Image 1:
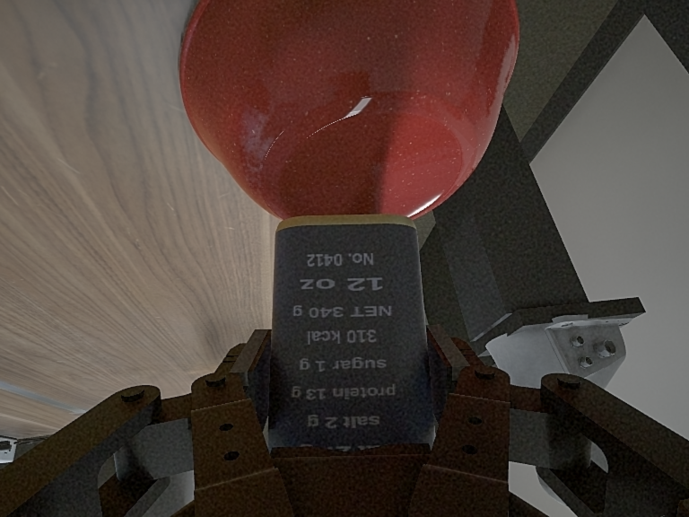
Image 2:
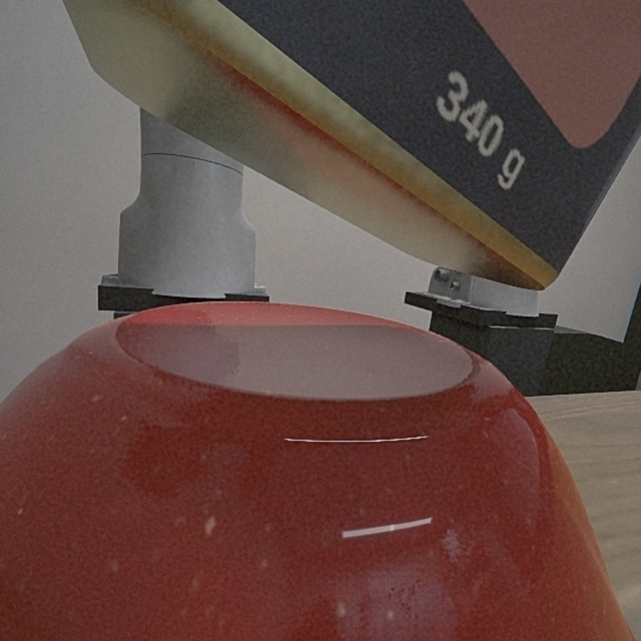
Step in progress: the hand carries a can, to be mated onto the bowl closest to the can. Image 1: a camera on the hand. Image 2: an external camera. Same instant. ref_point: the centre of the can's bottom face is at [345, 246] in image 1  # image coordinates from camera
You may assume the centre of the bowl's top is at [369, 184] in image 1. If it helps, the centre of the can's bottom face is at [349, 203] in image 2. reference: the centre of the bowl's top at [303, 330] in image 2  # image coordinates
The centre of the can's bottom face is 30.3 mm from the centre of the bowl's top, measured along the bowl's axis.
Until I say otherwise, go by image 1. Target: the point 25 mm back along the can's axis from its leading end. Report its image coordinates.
[346, 307]

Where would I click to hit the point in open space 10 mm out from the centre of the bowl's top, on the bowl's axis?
[373, 202]

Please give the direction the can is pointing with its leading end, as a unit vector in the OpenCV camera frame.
[-0.02, -0.98, 0.20]

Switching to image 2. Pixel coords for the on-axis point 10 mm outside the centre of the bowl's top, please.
[307, 292]

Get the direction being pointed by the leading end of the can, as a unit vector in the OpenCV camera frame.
[-0.39, 0.91, 0.16]

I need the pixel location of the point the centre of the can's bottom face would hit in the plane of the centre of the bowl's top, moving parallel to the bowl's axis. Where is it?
[332, 347]

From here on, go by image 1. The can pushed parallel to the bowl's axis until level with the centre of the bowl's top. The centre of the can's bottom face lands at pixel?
[335, 187]

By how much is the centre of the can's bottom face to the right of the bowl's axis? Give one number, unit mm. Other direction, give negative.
-15.5

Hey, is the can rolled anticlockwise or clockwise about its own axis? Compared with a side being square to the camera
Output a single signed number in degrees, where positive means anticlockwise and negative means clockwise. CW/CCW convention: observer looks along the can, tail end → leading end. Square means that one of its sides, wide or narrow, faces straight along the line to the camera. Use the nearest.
-1

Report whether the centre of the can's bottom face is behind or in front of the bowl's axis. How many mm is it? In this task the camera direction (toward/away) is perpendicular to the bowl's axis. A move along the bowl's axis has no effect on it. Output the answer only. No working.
In front, 2.3 mm

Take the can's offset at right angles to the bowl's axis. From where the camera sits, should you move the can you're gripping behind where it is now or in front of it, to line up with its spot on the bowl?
Behind

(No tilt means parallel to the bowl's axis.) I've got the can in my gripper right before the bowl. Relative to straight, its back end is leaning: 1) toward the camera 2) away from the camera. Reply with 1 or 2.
2

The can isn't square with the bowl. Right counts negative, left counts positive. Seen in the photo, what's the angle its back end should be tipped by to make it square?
-9°

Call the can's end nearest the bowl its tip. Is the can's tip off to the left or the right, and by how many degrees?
The right, 9°
